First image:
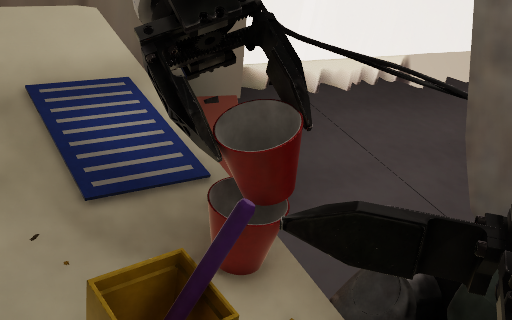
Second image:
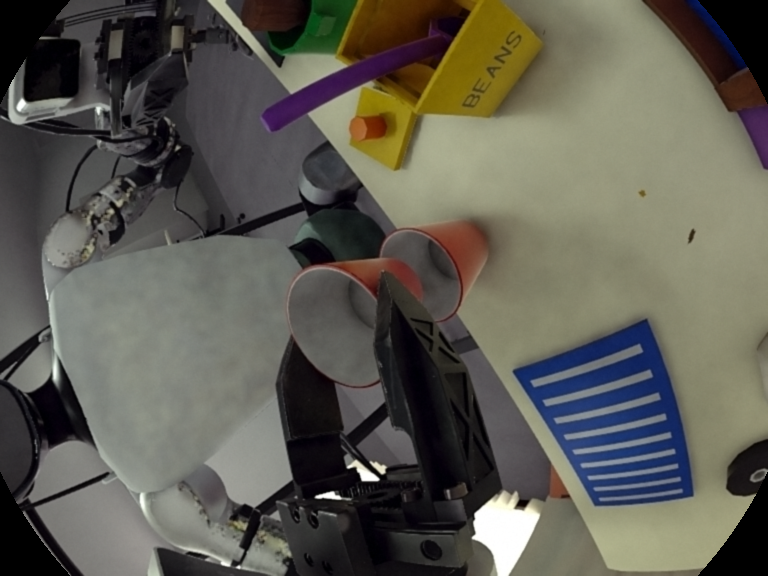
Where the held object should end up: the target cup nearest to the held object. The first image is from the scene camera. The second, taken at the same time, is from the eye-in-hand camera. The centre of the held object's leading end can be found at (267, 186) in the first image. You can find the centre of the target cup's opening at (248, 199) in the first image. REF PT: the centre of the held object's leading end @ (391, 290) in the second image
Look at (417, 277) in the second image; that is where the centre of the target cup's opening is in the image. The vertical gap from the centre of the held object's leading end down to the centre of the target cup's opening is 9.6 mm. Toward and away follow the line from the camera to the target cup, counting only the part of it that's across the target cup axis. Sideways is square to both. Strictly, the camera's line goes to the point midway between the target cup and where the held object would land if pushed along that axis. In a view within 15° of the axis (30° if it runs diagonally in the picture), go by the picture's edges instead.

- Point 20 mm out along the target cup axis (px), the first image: (253, 174)
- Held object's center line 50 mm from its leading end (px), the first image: (257, 124)
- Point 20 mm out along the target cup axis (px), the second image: (391, 295)
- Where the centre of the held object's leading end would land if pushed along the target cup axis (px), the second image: (403, 282)
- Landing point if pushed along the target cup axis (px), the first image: (265, 198)
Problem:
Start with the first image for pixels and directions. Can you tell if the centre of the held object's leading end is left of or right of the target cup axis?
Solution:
Right
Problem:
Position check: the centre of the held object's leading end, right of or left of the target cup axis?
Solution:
Right
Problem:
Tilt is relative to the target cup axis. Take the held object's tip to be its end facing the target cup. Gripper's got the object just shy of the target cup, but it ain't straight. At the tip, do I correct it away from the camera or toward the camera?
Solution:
Toward
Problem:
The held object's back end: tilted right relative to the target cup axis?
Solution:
No
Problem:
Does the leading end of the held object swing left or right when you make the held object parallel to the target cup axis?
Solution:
Left
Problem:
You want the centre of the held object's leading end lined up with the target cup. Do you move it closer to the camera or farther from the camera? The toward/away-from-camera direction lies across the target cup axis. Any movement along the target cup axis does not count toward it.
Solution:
Closer
